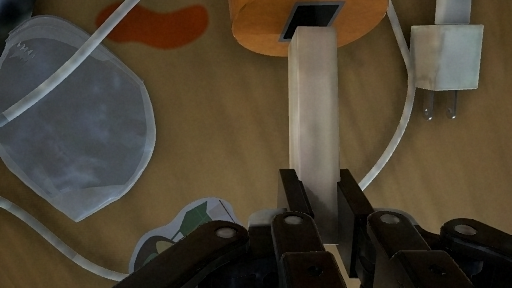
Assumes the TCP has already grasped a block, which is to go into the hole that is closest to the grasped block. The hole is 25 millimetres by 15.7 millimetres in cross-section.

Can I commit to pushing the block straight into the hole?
Not yet. Tilt the block's rear end 8° right and 7° toward the camera, pivoting on its leading end. Roll it 6° clockwise, as seen from its rear end. Move the block 3.5 mm away from the camera. Then slide it straight in.
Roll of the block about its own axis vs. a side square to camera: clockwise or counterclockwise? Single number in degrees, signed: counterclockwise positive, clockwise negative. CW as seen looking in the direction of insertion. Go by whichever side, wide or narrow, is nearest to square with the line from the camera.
-11
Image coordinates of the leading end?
[310, 37]
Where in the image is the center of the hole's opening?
[309, 22]
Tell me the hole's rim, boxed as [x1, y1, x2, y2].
[282, 4, 339, 39]
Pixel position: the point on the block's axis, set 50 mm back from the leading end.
[313, 171]
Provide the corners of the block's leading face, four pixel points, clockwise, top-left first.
[296, 25], [336, 26], [322, 47], [287, 46]
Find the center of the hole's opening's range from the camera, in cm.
18.7 cm
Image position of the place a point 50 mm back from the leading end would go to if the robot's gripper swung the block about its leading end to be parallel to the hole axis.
[332, 167]
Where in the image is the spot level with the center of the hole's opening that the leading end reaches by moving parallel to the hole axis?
[307, 18]
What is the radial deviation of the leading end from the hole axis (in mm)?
3.5 mm
